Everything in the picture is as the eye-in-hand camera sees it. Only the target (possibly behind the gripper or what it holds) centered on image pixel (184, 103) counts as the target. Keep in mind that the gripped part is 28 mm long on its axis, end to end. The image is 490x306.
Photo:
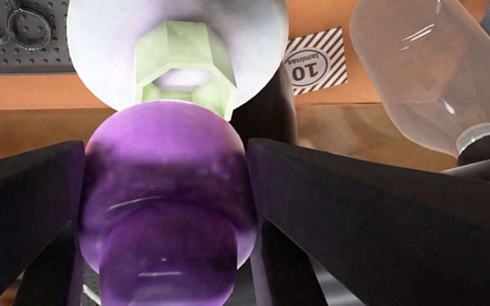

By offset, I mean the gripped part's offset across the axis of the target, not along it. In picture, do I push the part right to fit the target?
Yes
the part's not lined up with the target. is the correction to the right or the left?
to the right
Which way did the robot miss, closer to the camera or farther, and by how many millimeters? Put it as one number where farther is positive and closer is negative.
-6 mm
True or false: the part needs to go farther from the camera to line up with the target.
True
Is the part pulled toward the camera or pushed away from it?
pulled
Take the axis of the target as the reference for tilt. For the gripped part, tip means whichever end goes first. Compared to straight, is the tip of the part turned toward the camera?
No
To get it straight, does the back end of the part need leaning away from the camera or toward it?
Away from the camera
